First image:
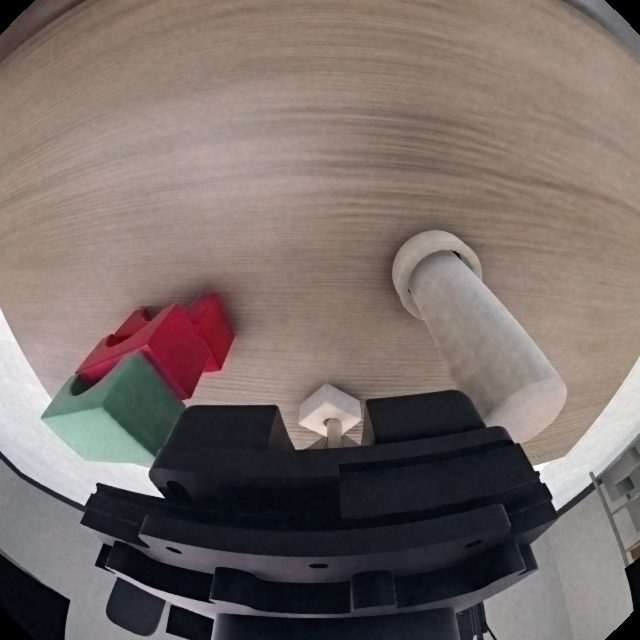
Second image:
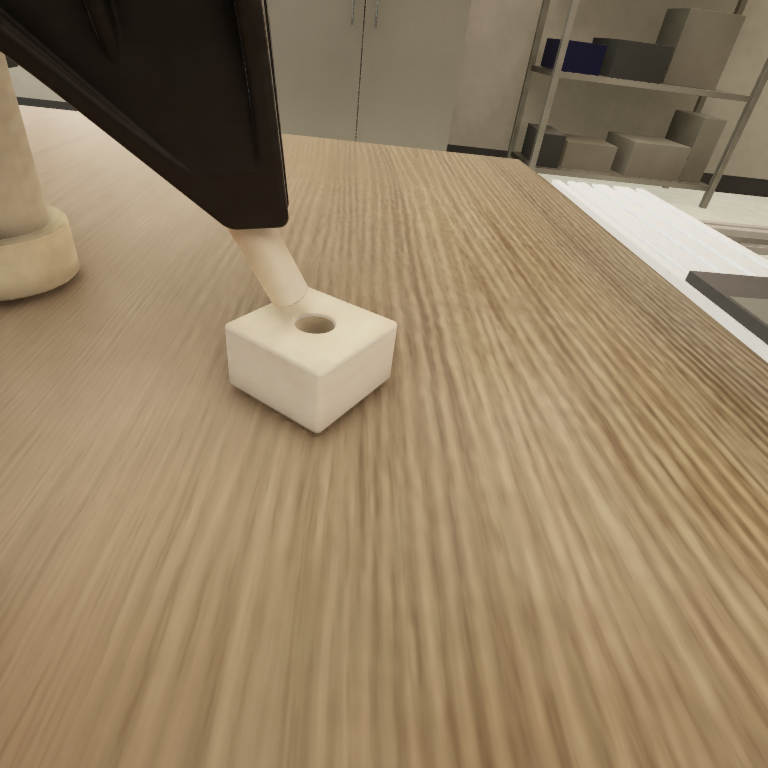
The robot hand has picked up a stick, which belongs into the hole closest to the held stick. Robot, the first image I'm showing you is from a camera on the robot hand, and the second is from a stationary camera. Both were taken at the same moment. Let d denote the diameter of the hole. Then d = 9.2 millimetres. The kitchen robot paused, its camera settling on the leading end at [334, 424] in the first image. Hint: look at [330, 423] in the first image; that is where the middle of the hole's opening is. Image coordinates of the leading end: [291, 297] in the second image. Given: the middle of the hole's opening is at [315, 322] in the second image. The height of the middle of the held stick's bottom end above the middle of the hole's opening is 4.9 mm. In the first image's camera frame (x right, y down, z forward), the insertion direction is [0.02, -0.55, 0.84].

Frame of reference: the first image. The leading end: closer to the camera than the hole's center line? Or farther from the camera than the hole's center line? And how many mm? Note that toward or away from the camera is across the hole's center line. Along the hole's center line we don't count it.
closer, 5.6 mm

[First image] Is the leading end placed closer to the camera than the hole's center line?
yes

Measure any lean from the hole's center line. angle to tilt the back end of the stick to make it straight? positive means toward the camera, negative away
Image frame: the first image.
-27.9°

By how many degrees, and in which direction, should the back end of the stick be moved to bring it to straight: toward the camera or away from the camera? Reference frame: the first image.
27.9°, away from the camera

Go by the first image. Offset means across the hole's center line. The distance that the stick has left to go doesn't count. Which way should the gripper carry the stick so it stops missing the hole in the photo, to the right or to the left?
It should carry it to the left.

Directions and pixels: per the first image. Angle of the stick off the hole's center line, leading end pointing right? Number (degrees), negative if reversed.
0.0

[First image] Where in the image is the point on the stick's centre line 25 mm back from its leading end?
[334, 444]

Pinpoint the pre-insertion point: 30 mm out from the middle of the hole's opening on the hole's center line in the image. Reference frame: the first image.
[330, 463]

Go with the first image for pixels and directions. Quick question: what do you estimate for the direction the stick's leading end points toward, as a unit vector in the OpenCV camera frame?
[0.04, -0.09, 0.99]

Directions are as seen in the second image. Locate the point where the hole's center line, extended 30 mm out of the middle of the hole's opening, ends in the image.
[319, 190]

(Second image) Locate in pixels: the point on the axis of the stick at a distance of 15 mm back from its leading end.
[258, 239]

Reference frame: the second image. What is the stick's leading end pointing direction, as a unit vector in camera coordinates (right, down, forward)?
[0.37, 0.73, 0.58]

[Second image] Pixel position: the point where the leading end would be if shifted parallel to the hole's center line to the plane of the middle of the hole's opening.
[291, 316]

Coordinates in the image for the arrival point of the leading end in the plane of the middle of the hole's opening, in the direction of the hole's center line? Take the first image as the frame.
[334, 417]
